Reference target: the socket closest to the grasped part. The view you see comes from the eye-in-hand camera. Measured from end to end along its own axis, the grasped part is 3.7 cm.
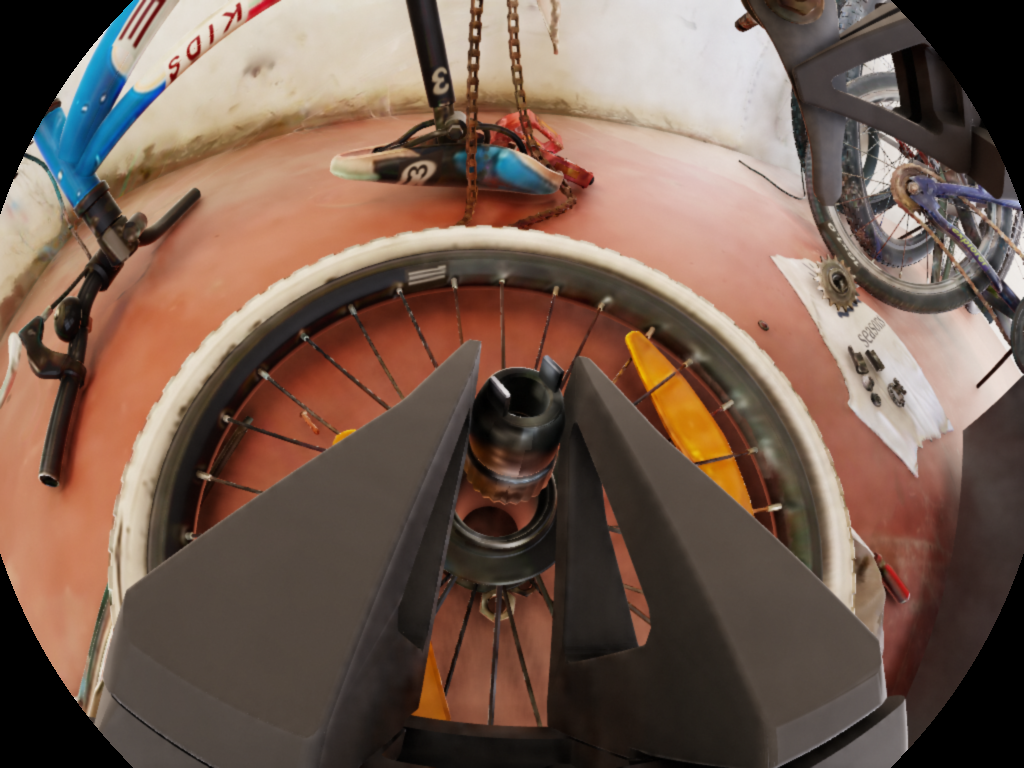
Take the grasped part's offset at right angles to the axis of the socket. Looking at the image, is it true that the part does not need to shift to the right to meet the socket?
Yes

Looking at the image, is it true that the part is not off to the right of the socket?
No

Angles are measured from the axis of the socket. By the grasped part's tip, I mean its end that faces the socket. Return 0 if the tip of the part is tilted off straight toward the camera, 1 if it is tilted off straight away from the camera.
0
